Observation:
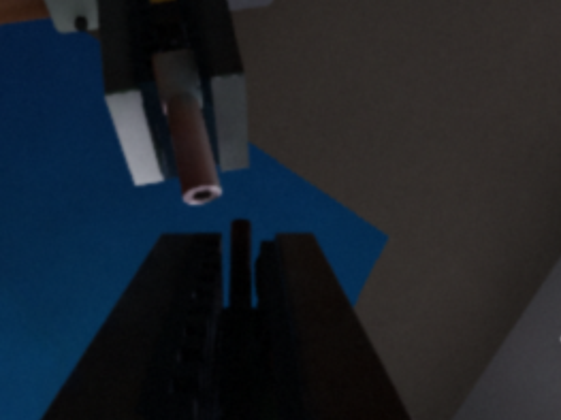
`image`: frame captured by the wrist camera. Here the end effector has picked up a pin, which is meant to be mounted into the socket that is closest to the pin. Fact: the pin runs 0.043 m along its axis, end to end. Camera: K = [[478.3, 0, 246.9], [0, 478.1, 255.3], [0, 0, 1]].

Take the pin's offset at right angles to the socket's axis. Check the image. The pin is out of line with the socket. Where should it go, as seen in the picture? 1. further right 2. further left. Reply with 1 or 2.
2
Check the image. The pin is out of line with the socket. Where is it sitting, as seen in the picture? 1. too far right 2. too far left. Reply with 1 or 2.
1
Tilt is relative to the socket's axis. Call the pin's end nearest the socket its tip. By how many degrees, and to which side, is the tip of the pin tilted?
11° to the right
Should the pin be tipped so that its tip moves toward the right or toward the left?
Its tip should move toward the left.
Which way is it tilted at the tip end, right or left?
right
